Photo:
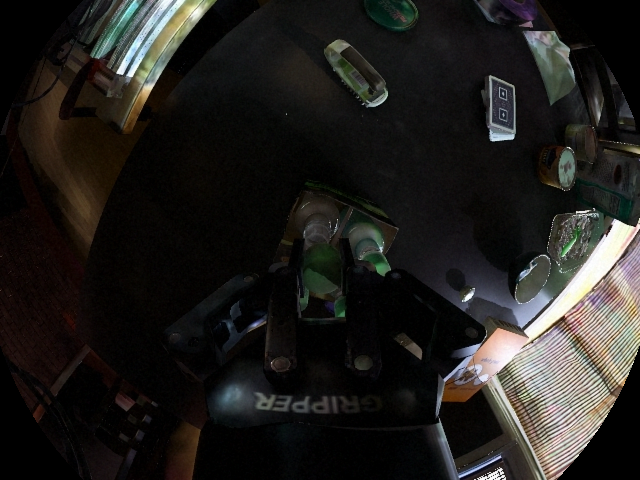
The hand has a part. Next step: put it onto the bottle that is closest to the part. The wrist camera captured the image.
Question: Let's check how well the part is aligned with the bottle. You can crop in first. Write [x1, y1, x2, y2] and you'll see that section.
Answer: [270, 200, 370, 300]
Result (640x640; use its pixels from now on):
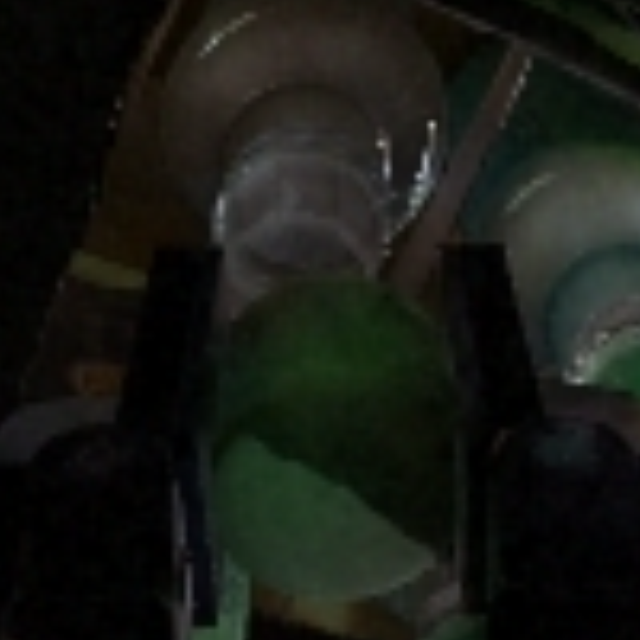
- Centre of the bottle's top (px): [297, 285]
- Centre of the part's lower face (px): [333, 376]
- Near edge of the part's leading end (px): [335, 271]
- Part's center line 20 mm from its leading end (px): [333, 485]
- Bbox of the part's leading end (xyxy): [215, 271, 451, 473]
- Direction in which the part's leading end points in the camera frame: [0.00, -0.44, 0.90]
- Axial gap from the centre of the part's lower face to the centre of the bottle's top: 29 mm
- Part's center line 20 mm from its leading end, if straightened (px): [334, 472]
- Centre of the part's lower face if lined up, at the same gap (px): [293, 394]
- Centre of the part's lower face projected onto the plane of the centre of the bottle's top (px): [331, 269]
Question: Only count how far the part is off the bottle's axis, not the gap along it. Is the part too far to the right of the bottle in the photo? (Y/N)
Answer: Y
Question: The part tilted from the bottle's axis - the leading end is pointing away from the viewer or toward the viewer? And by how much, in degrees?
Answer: Toward, 4°
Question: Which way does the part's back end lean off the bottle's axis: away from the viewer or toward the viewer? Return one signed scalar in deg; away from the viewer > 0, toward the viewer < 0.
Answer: 4
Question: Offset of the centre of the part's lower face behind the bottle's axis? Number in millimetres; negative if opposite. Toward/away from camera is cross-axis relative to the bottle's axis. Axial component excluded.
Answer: -2
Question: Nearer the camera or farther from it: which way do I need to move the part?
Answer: Farther from it.
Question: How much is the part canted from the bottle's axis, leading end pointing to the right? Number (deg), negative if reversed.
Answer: 0
